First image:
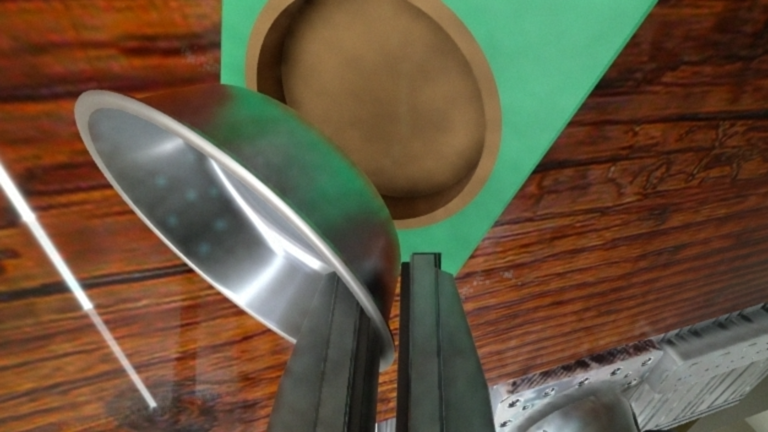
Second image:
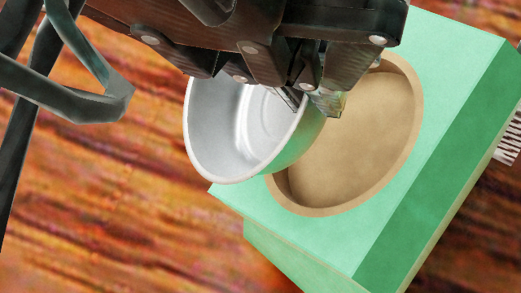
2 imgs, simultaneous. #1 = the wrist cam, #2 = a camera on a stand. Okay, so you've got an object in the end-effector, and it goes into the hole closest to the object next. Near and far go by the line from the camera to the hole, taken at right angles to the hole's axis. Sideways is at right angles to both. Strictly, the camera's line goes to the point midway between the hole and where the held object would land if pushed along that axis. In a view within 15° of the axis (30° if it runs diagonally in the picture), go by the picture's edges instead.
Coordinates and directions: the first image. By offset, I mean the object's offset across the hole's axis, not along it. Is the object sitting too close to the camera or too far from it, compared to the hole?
Too far

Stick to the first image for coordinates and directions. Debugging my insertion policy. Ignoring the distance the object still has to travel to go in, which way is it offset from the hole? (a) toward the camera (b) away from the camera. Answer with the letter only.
b

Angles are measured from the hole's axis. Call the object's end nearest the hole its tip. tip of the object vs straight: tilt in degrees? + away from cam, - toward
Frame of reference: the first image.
-15°

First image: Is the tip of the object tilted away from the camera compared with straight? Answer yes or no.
no
